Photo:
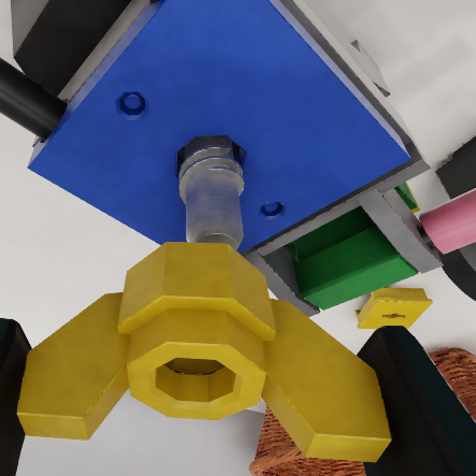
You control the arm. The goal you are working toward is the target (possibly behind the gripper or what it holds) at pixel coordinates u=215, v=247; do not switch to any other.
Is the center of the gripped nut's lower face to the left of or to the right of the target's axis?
left
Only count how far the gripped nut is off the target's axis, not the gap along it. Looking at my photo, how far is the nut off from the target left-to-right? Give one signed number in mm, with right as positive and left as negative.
-6 mm
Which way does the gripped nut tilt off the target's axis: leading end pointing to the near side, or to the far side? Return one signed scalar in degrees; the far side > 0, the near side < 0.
12
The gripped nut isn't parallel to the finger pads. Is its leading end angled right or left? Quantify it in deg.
1° right
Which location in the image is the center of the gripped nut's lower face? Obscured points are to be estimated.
x=193, y=291
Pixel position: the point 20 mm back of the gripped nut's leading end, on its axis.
x=194, y=357
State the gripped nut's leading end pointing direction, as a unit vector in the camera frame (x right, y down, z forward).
[0.09, -0.63, 0.77]
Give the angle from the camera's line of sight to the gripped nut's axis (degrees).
46
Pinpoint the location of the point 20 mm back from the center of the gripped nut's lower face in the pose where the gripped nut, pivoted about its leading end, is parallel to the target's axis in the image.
x=195, y=366
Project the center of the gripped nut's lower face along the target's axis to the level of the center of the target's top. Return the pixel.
x=192, y=248
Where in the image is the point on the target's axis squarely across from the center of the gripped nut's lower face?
x=218, y=291
